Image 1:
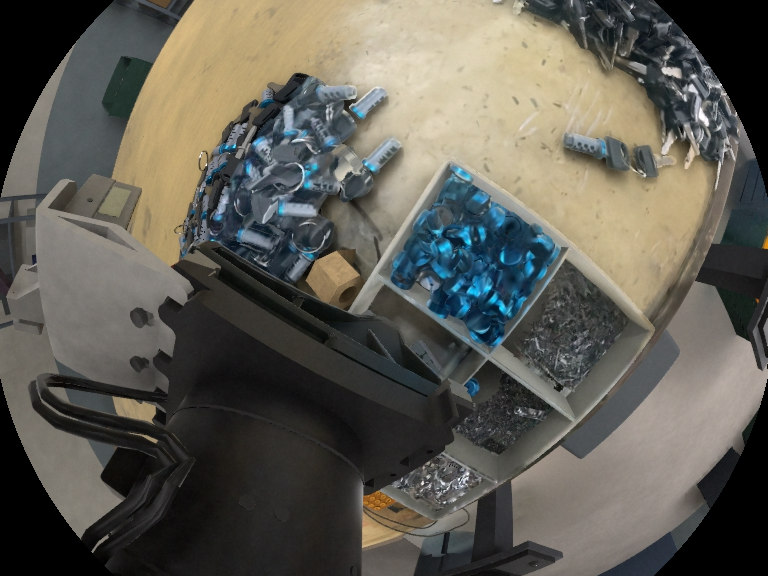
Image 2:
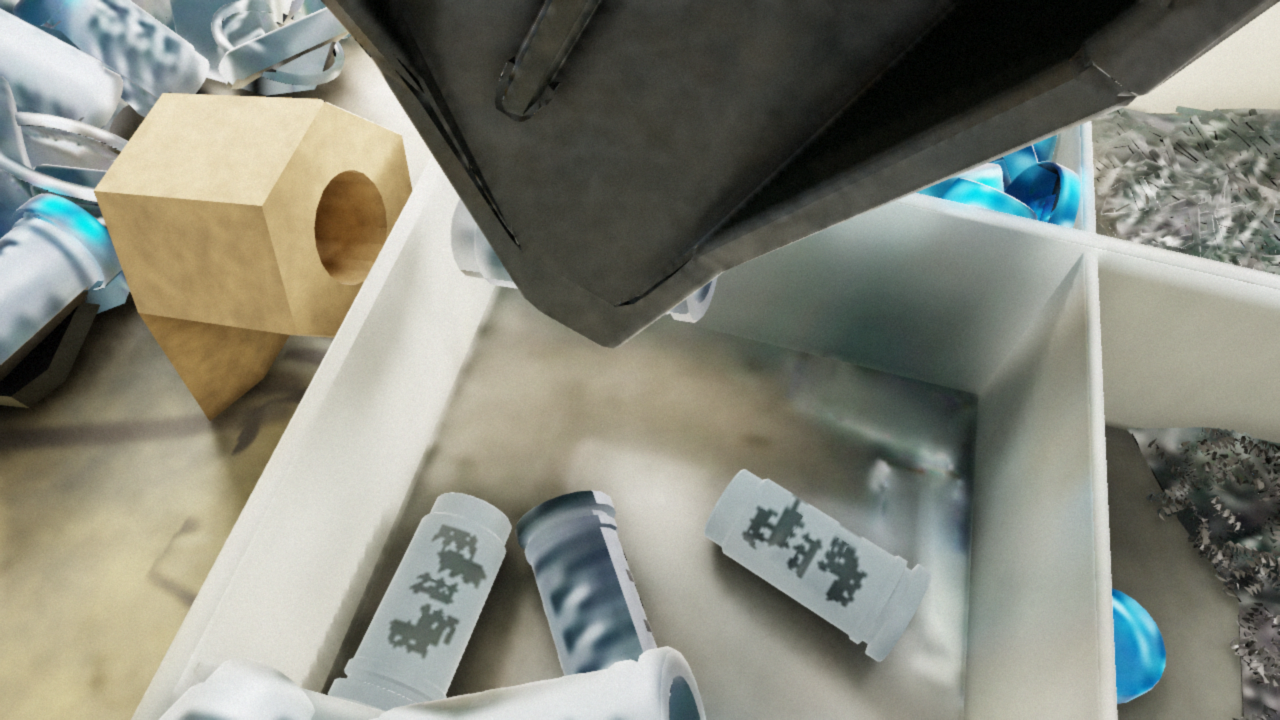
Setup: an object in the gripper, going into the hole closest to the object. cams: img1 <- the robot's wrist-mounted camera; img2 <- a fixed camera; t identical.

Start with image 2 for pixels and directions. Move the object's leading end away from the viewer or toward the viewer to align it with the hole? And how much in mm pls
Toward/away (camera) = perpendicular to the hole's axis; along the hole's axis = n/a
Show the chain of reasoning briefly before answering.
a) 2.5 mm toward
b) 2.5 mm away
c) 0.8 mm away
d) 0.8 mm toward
Image 2: leading end at (473, 230), hole at (352, 228)
Image 1: leading end at (363, 316), hole at (347, 294)
Let g be the gap along the axis, d the offset away from image 2's camera, and s the offset downward in image 2
s ≈ -1.2 mm
In image 2 it looks 14.3 mm out along the axis: 0.79 g + 0.61 d = 14.3
In image 1 it looks -1.9 mm across the axis (right is positive): 0.94 d - 0.35 s = -1.9
Solving: g = 20.0 mm, d = -2.5 mm
Answer: b
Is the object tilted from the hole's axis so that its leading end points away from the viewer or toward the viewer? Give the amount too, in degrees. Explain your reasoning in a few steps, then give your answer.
If it were straight, the object would be seen about 59° from end-on
It's seen about 60° from end-on
Its rear end leans 60 - 59 = 1° away from the viewer, so its leading end points toward the viewer
Answer: Toward, 1°
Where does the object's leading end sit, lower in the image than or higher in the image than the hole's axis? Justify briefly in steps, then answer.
Leading end at (473, 230), hole at (352, 228)
Gap along the axis ≈ 19.9 mm
Pushed straight in, it lands at (341, 218)
Its miss has a component of 9.1 px toward the top of the picture
Scale that way ≈ 7.6 px/mm
Offset = 9.1 / 7.6 = 1.2 mm
Answer: Higher
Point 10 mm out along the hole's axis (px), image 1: (356, 304)
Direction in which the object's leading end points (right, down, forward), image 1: [-0.66, -0.67, 0.35]
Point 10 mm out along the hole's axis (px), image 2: (416, 234)
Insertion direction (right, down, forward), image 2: [-0.93, -0.13, 0.33]
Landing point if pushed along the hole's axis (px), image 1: (344, 295)
